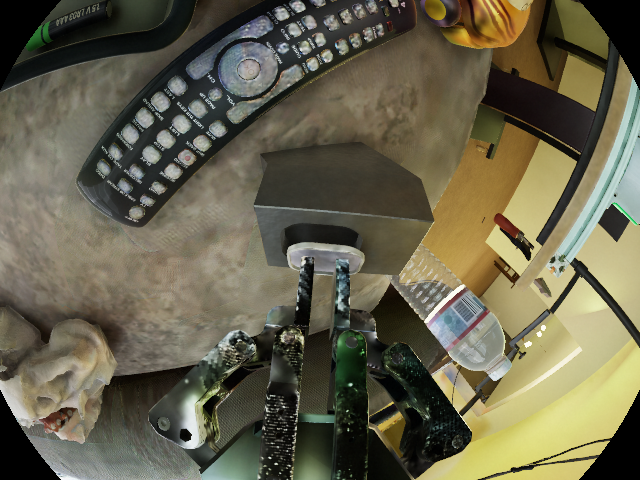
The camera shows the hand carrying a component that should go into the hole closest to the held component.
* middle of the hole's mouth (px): (320,246)
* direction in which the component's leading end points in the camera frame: [0.08, -0.88, 0.47]
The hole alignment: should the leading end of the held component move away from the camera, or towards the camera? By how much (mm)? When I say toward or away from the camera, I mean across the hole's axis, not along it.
towards, 5.8 mm
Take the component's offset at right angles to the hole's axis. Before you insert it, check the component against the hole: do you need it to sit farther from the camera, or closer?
Closer
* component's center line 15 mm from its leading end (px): (323,284)
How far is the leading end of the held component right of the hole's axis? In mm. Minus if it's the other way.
2.9
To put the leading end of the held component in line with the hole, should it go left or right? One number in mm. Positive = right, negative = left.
-2.9
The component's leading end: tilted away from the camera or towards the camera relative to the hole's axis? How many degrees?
towards, 8 degrees
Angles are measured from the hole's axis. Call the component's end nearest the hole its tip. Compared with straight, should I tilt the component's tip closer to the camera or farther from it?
Farther from the camera.
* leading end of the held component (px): (325,258)
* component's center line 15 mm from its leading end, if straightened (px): (323,283)
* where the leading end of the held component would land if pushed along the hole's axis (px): (325,253)
